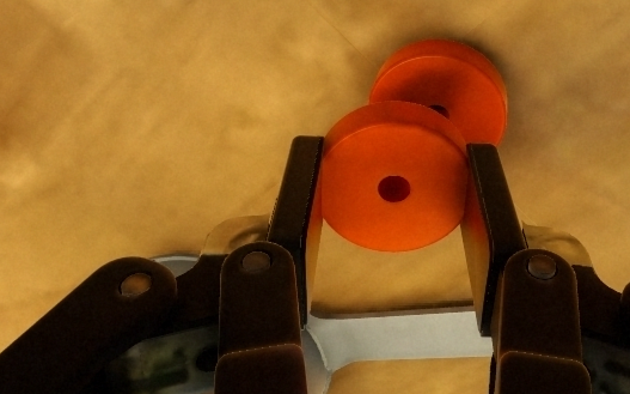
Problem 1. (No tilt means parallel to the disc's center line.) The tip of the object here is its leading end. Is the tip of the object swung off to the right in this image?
No.
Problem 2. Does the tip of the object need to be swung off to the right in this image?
Yes.
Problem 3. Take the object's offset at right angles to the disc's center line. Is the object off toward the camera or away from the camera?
away from the camera
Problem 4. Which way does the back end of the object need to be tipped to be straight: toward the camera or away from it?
The back end needs to be tipped away from the camera.
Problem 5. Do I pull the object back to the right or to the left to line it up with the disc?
right
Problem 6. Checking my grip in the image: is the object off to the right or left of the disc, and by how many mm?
Left, 7 mm
